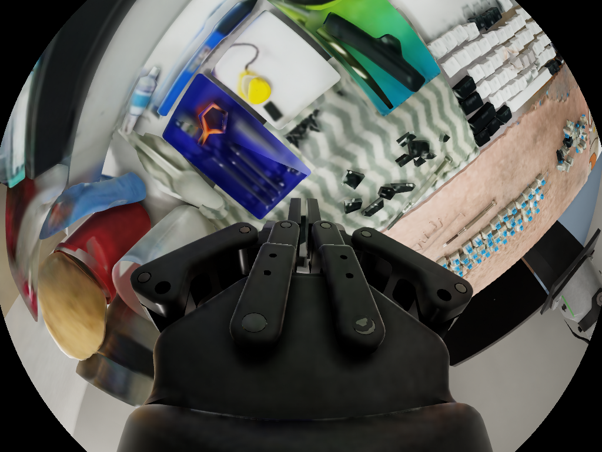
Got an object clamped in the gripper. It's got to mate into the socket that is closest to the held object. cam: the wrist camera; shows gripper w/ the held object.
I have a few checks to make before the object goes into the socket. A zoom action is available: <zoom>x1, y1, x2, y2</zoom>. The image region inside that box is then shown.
<zoom>240, 210, 340, 310</zoom>
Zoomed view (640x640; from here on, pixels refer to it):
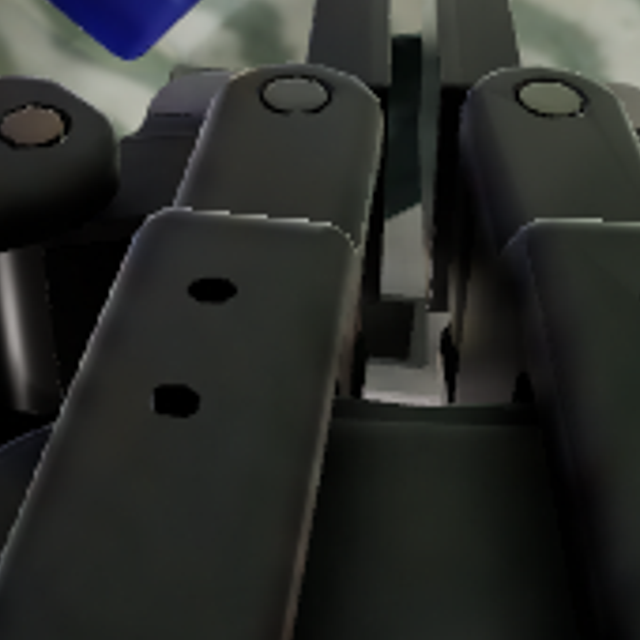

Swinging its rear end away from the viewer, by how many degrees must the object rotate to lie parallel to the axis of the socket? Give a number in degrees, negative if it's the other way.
-1

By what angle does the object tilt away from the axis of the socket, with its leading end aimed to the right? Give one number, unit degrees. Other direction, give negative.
0

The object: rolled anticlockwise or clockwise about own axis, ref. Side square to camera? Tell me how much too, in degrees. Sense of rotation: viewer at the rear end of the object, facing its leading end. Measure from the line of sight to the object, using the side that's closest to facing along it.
27° anticlockwise

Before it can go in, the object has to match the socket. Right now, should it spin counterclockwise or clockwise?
clockwise

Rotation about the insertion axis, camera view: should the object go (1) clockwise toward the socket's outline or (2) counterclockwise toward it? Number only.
1

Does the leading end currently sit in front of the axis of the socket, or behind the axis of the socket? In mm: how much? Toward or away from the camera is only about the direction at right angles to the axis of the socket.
0 mm

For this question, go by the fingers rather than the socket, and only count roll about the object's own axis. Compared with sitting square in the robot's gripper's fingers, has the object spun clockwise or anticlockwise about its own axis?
anticlockwise

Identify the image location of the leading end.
(383, 205)

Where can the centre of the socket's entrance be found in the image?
(365, 326)

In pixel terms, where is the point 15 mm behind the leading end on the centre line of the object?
(396, 94)

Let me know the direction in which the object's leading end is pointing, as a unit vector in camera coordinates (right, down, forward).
[-0.09, 0.82, 0.56]

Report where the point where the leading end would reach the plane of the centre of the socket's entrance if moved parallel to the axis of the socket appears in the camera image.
(368, 327)
